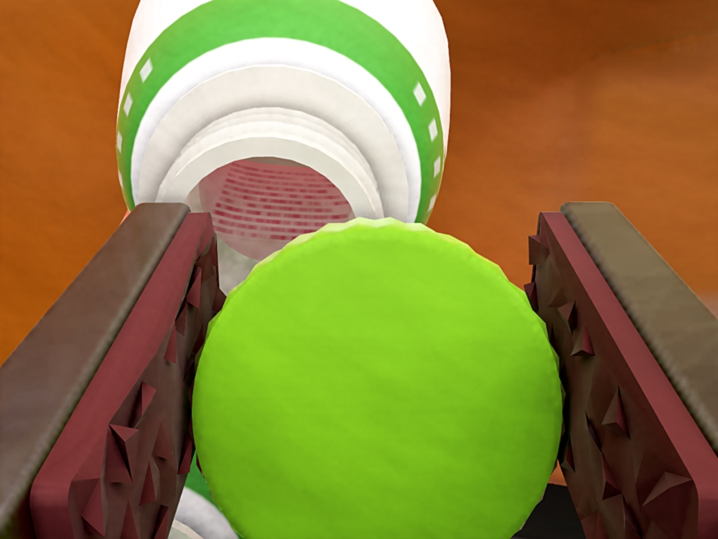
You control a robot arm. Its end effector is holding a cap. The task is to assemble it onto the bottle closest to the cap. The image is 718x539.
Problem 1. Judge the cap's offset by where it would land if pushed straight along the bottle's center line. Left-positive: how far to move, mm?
11.2 mm

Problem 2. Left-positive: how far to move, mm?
11.2 mm

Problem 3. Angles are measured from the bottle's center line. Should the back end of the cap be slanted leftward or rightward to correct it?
It should be slanted rightward.

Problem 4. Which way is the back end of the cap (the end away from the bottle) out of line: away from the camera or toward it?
Toward it

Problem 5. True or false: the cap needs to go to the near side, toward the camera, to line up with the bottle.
True

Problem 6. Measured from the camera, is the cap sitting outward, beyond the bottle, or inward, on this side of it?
Outward
